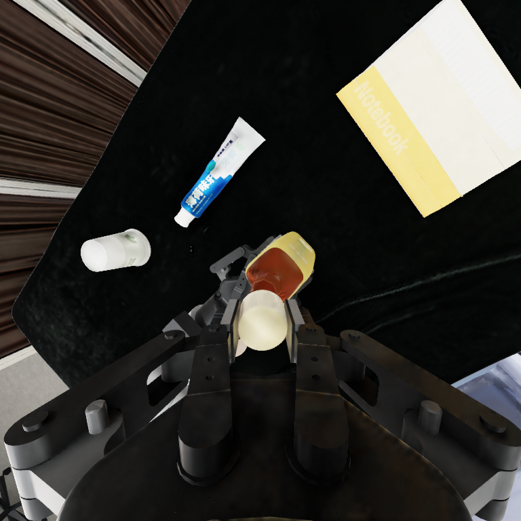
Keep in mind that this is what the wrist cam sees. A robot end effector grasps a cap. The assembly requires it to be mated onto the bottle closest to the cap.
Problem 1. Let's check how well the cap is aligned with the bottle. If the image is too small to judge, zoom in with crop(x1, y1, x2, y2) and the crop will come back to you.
crop(230, 250, 330, 350)
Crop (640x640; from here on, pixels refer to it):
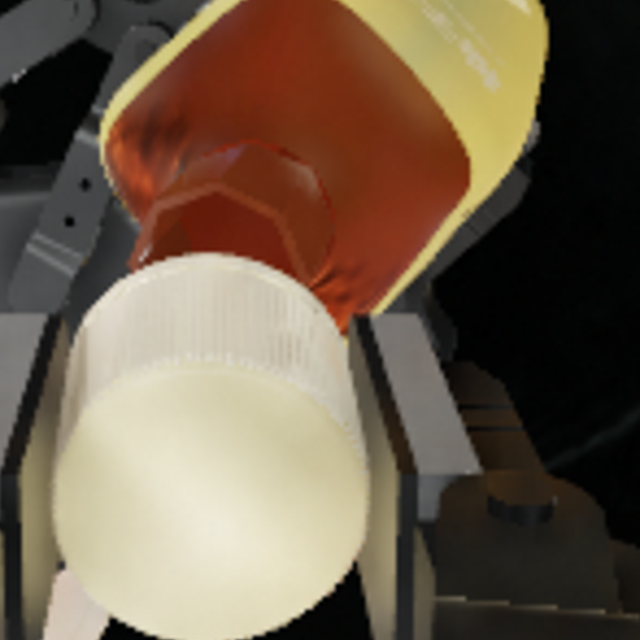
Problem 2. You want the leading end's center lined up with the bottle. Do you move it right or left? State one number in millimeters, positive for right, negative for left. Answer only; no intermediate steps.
-8.3
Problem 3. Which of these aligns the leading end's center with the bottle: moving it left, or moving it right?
Left
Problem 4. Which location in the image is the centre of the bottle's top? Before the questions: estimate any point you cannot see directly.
(217, 271)
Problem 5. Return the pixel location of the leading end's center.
(211, 384)
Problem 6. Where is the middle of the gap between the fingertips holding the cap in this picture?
(207, 430)
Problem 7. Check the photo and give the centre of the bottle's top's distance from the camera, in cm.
20.1 cm
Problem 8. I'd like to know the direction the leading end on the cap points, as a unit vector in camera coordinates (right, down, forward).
[0.01, -0.25, 0.97]
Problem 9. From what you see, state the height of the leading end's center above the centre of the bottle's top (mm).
37.1
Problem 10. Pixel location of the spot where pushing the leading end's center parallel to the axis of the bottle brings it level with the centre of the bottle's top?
(279, 272)
